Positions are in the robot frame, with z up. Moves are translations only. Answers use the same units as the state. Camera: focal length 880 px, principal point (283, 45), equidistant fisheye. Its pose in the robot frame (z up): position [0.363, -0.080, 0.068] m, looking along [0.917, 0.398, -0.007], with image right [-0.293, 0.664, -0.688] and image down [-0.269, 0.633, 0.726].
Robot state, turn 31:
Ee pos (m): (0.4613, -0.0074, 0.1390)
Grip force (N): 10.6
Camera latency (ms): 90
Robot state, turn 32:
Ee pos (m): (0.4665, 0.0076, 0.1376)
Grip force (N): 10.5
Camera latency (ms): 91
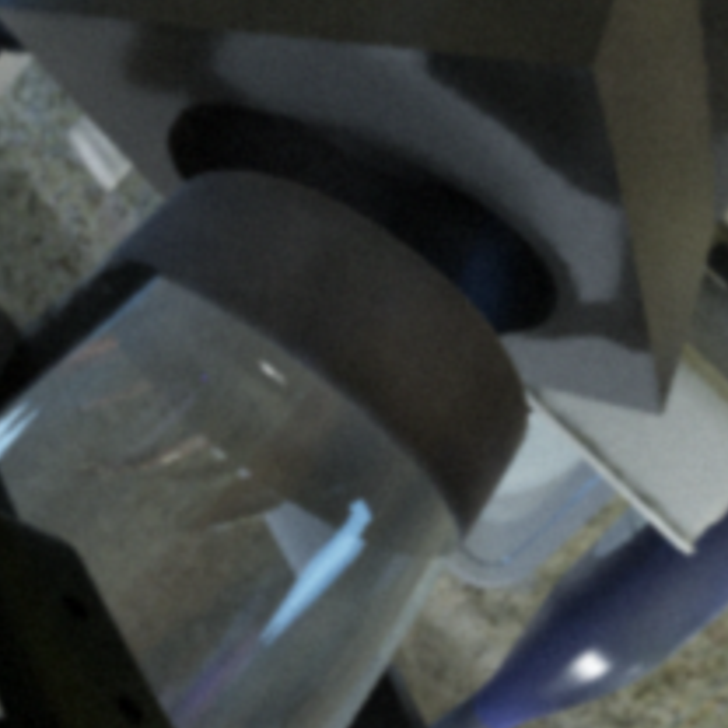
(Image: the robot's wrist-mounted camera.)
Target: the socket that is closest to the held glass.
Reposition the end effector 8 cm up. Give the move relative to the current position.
(0.0000, 0.0000, 0.0800)

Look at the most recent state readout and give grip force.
10.5 N

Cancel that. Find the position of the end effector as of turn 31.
(0.4613, -0.0074, 0.1390)
